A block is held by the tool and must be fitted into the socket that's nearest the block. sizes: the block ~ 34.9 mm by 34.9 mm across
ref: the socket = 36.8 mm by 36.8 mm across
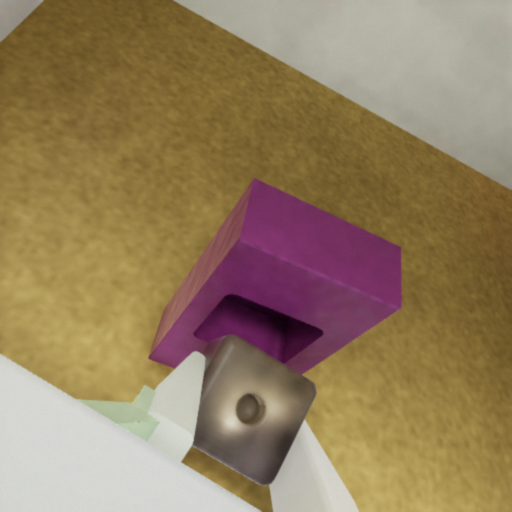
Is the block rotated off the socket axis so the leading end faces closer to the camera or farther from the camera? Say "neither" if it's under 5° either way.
Closer

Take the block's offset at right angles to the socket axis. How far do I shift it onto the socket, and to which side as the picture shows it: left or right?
4 mm to the left

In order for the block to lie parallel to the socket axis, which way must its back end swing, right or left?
Right
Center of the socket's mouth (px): (255, 333)
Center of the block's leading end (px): (263, 359)
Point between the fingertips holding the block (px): (235, 407)
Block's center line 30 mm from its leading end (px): (219, 440)
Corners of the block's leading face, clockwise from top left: (212, 336), (232, 330), (321, 385), (288, 383)
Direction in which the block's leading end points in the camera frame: [0.48, -0.82, 0.31]
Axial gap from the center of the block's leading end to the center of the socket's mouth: 9 mm
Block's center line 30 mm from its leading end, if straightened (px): (247, 446)
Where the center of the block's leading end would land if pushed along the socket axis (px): (267, 336)
